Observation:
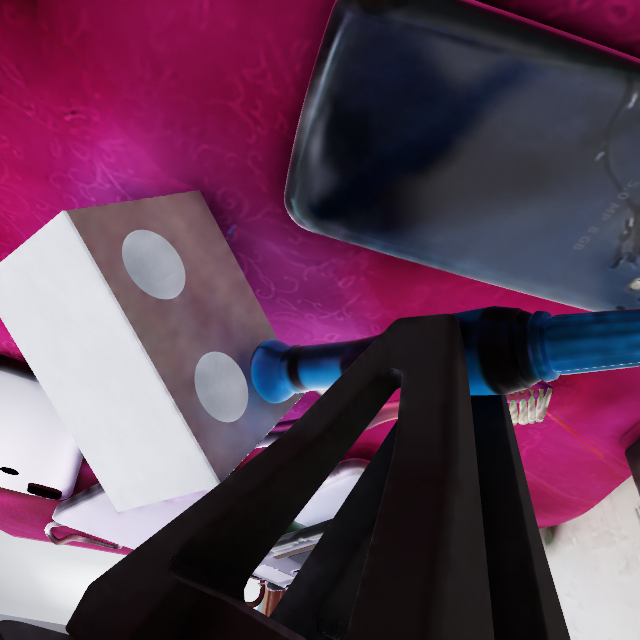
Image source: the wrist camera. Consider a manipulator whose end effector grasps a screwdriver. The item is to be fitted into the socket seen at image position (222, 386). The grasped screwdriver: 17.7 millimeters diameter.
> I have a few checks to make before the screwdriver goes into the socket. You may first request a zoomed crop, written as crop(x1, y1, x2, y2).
crop(170, 280, 390, 500)
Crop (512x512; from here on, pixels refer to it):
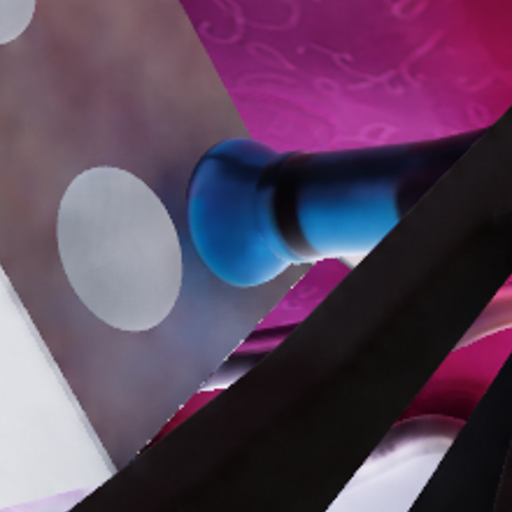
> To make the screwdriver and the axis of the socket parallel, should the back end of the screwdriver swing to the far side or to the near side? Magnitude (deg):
far side, 11 degrees
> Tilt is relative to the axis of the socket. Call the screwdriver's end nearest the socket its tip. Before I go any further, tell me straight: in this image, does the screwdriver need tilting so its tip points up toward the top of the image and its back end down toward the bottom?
No
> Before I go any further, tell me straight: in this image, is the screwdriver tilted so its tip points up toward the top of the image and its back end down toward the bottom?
Yes
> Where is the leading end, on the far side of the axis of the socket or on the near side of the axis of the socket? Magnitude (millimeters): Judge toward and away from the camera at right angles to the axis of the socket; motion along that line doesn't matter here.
far side, 15.9 mm
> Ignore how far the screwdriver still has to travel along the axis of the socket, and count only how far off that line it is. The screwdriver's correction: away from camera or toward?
Toward the camera.
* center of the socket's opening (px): x=122, y=247
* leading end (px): x=238, y=211
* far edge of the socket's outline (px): x=174, y=227
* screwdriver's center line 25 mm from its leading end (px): x=402, y=197
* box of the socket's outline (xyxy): [57, 166, 181, 330]
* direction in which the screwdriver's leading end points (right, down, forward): [-0.75, 0.13, 0.65]
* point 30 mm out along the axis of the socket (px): x=343, y=159
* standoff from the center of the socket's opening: 4.4 mm
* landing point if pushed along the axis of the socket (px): x=211, y=222
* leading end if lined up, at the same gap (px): x=151, y=235
